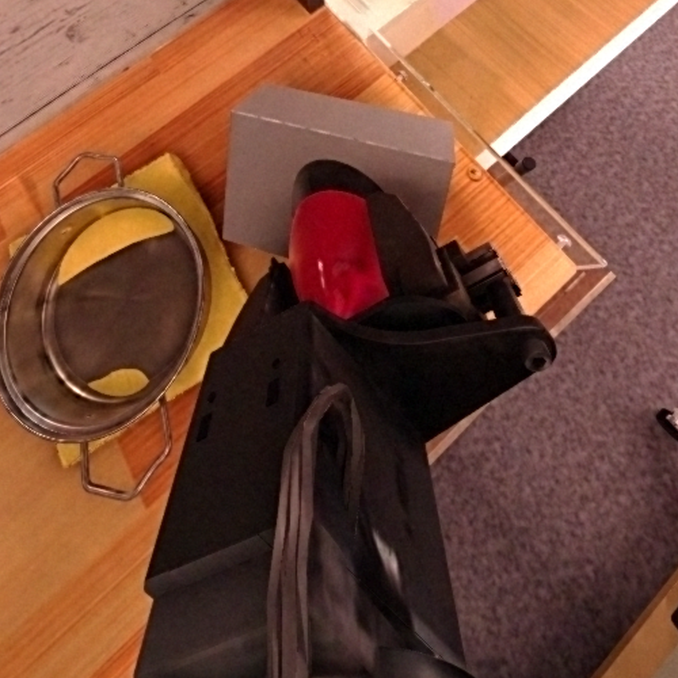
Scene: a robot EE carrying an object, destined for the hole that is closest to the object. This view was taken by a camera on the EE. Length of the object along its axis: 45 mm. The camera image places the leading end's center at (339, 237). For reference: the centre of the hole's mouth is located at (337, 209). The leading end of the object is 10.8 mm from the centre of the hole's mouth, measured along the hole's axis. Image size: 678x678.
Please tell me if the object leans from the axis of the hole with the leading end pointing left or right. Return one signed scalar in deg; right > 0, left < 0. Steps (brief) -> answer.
Leading end at (339, 237)
30 mm back along its center line: (341, 297)
If it were straight, that would be at (320, 294)
The difference has a component of 21.3 px right
At about 3.14 px/mm, that's 21.3 / 3.14 = 6.8 mm
Its rear end leans asin(6.8 / 30) = 13° that way, so its leading end points left
Answer: -13
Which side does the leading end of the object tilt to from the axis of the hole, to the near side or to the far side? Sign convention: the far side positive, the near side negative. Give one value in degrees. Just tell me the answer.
+4
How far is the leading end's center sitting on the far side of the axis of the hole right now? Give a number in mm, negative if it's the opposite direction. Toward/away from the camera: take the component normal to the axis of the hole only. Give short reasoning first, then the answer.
Leading end at (339, 237), hole at (337, 209)
Gap along the axis ≈ 10.8 mm
Pushed straight in, it lands at (344, 221)
Its miss has a component of 8.7 px to the far side
Scale that way ≈ 2.05 px/mm
Offset = 8.7 / 2.05 = 4.2 mm
Answer: +4.2
